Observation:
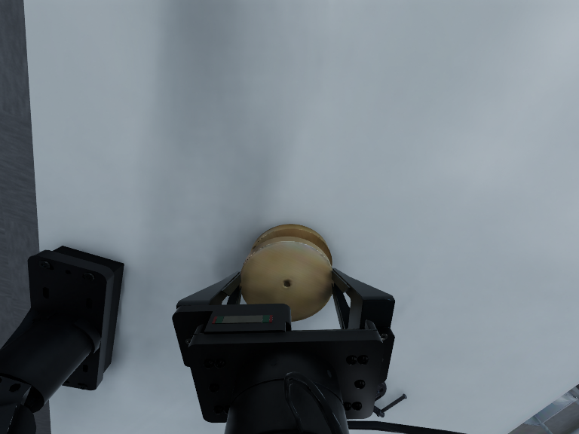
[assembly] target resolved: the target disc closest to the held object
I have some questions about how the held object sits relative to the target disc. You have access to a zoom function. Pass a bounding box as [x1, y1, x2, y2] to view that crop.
[230, 210, 390, 370]
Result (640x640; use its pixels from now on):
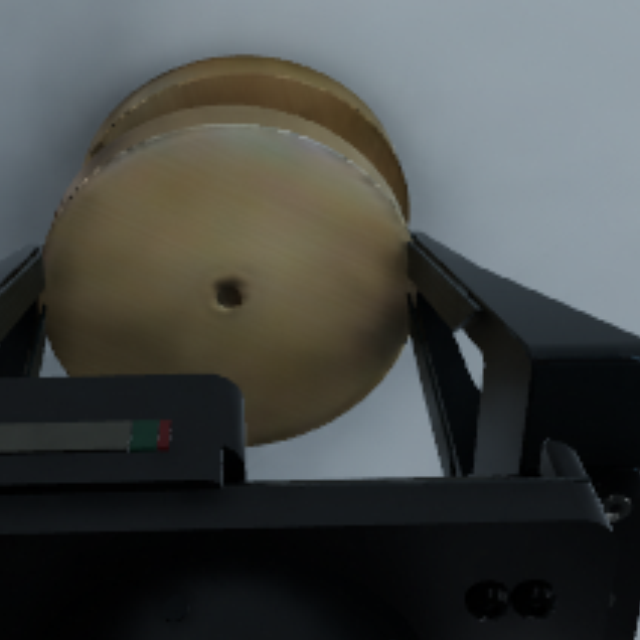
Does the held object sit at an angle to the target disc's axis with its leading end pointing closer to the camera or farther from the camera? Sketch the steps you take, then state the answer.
If it were straight, the held object would be seen about 39° from end-on
It's seen about 34° from end-on
Its back end leans 39 - 34 = 5° closer to the camera, so its leading end points farther from the camera
=> farther
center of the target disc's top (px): [242, 225]
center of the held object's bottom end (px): [228, 270]
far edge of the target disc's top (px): [245, 356]
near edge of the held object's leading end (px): [223, 104]
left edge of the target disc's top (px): [72, 230]
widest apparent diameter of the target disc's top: 338 px
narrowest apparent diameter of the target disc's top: 282 px
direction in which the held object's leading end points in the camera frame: [-0.02, -0.32, 0.95]
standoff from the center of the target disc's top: 18.2 mm
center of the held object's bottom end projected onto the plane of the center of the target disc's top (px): [228, 227]
